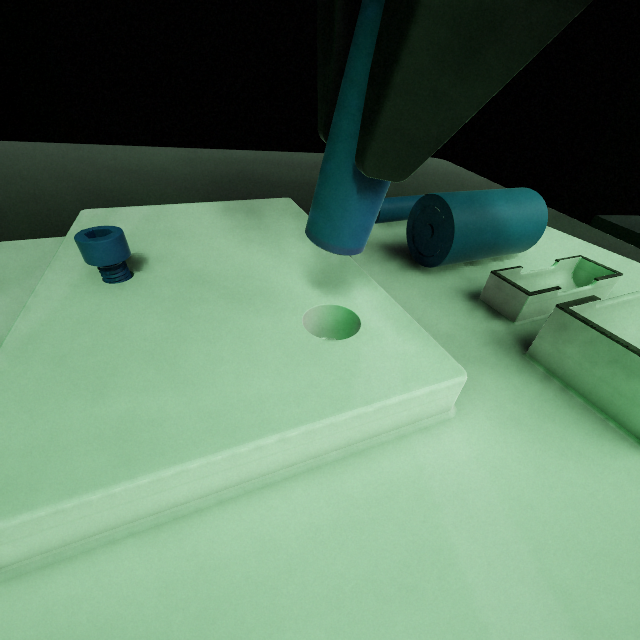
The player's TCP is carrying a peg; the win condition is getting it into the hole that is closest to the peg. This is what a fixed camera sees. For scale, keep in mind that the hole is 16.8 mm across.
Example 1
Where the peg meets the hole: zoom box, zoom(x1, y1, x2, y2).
zoom(170, 100, 450, 380)
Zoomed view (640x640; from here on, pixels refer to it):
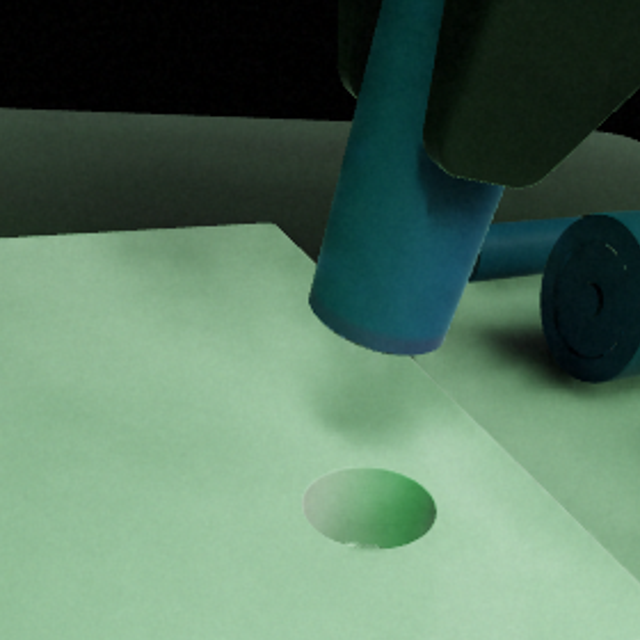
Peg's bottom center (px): (376, 320)
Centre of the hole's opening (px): (369, 504)
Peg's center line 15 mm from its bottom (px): (420, 186)
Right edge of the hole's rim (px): (436, 510)
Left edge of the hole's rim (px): (303, 498)
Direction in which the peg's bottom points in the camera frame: [-0.26, 0.74, 0.62]
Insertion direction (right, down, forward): [-0.05, 0.79, 0.61]
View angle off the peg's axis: 66°
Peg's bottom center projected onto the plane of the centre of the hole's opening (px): (362, 480)
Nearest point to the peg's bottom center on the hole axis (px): (385, 339)
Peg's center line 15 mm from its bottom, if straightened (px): (388, 178)
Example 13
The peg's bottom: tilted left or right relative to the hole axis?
Left
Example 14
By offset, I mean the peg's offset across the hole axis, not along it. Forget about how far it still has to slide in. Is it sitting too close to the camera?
No
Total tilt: 13°
